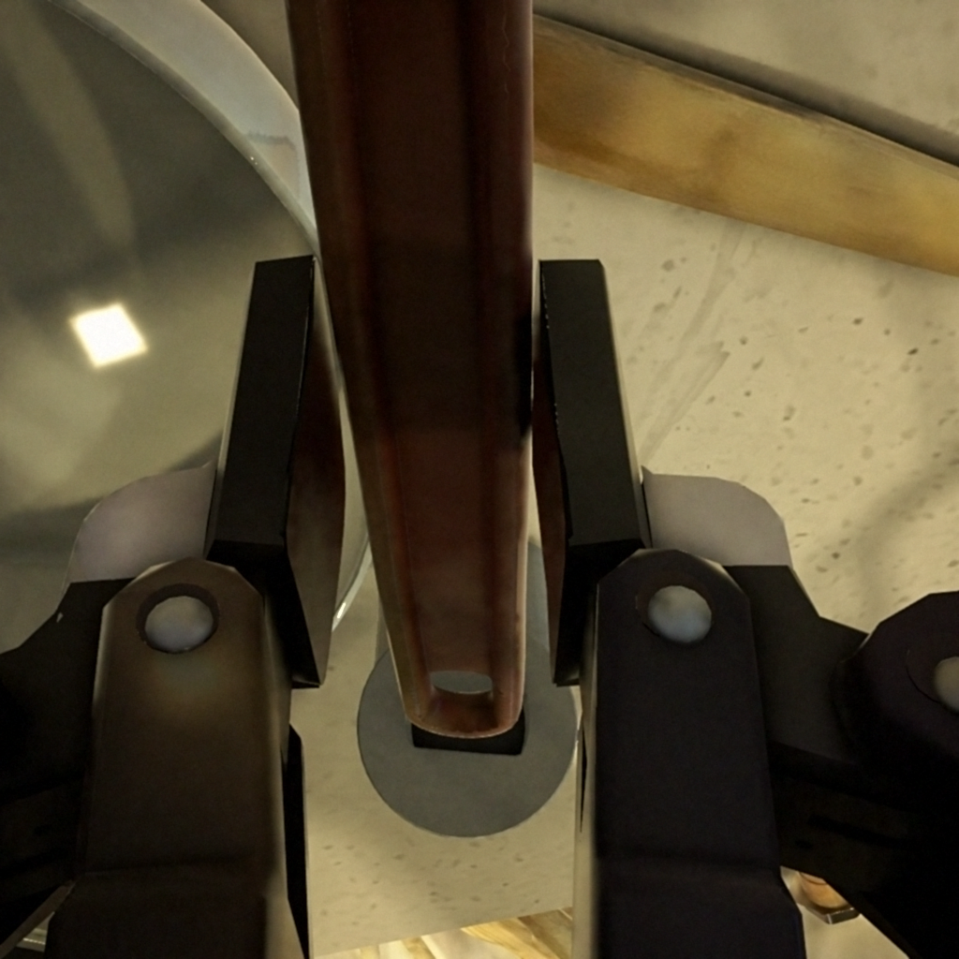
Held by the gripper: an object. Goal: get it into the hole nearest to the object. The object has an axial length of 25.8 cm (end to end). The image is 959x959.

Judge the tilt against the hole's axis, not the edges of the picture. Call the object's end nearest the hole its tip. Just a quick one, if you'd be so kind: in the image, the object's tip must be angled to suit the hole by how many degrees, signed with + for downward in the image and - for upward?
-16.6°
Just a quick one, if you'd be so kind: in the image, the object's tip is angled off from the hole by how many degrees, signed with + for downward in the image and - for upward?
+16.6°
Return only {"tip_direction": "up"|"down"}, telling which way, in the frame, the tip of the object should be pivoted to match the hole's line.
{"tip_direction": "up"}
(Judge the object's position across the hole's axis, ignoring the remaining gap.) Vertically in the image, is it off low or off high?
Low
